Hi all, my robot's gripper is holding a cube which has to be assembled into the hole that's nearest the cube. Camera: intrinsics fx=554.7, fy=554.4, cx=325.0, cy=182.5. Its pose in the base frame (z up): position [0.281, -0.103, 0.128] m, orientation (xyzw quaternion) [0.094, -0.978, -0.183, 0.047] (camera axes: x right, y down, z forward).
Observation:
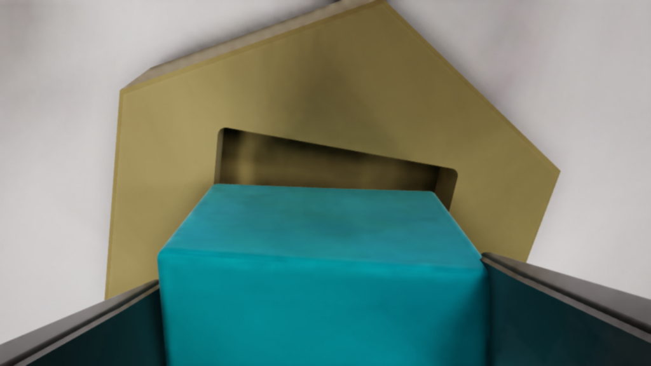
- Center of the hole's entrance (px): (325, 248)
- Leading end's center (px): (324, 279)
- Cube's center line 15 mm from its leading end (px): (327, 314)
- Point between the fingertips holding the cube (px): (317, 288)
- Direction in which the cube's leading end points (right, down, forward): [-0.04, -0.25, 0.97]
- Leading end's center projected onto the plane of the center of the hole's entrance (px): (323, 267)
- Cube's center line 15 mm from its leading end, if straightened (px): (328, 324)
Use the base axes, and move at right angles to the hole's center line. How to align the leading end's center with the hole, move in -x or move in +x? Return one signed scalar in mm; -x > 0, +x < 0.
-0.4
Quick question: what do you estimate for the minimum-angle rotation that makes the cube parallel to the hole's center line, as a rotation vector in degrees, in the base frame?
[-7, -2, 0]
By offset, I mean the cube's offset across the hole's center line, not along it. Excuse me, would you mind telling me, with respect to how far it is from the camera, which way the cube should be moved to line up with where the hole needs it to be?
Nearer the camera
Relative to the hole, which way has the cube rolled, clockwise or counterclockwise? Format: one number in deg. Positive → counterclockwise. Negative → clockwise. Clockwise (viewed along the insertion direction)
8.4
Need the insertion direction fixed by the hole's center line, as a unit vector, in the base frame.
[0.00, 0.00, -1.00]
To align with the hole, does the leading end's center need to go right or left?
Right
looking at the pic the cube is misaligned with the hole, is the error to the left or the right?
to the left
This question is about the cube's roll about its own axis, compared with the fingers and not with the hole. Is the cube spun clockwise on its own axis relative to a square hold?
Yes
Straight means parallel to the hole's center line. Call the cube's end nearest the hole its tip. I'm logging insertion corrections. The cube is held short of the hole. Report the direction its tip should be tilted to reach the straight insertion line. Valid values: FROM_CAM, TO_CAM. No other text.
TO_CAM
